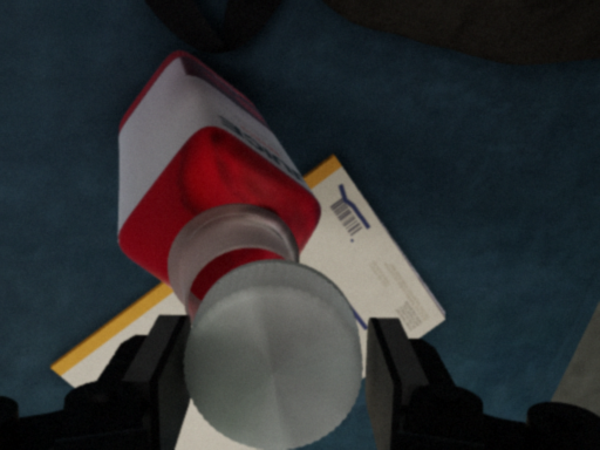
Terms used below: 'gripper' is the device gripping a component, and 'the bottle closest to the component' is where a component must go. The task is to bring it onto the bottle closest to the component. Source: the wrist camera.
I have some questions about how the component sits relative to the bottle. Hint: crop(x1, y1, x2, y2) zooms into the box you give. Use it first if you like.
crop(70, 120, 400, 450)
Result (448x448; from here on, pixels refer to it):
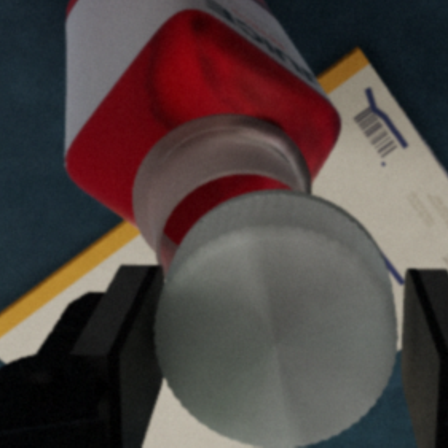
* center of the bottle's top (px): [239, 243]
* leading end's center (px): [280, 295]
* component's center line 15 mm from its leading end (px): [277, 333]
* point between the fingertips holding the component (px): [283, 331]
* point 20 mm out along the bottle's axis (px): [258, 299]
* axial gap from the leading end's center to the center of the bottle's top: 24 mm
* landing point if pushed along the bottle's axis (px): [255, 229]
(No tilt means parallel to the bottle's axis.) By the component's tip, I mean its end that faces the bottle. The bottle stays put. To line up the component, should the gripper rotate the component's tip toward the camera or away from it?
Rotate the tip 15° toward the camera.
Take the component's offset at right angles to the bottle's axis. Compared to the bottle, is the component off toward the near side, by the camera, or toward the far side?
Toward the near side, 2 mm.
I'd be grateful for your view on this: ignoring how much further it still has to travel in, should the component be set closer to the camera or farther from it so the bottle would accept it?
farther
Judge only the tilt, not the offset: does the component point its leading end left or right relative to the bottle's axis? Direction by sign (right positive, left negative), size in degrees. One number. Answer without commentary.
+10
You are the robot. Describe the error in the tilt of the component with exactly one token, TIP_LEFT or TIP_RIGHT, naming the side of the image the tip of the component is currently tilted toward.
TIP_RIGHT
